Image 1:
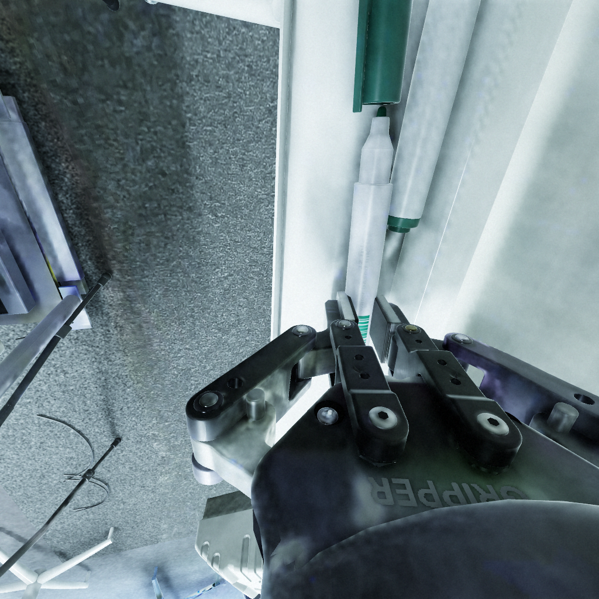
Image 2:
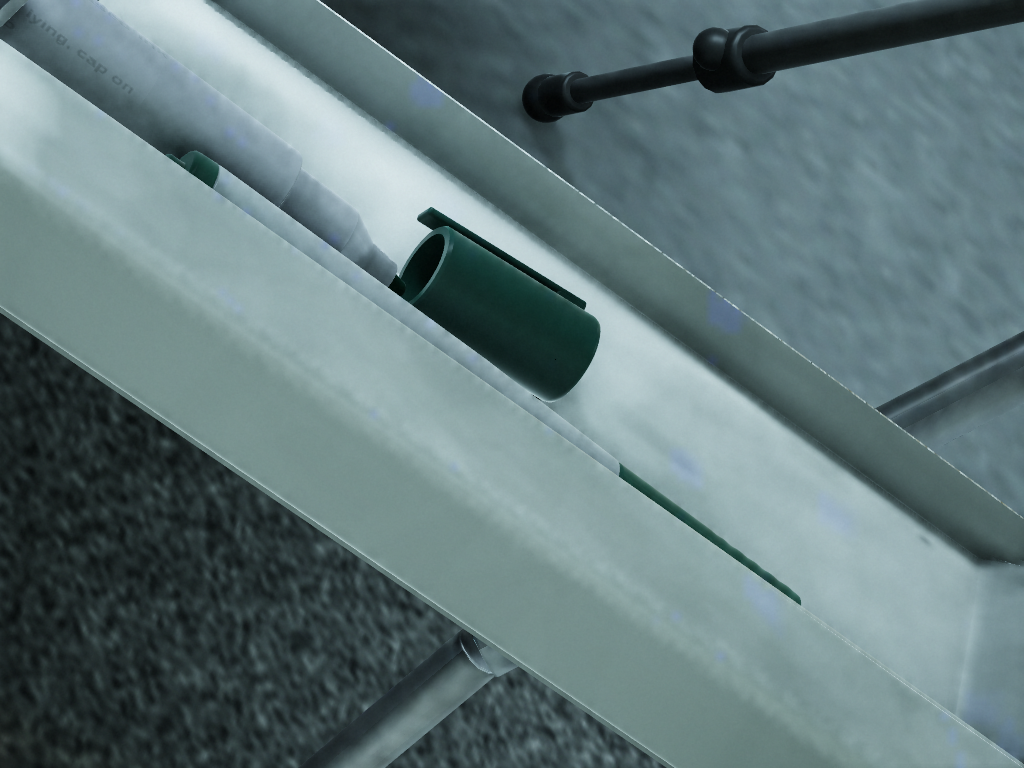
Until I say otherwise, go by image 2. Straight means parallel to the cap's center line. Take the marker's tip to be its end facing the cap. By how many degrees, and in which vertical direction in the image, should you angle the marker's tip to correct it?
5° up
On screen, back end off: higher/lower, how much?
Higher, 5°
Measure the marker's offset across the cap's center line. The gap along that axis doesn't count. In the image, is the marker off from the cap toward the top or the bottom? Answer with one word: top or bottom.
bottom
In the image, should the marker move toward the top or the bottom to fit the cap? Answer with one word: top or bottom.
top
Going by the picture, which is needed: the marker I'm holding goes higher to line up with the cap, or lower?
higher
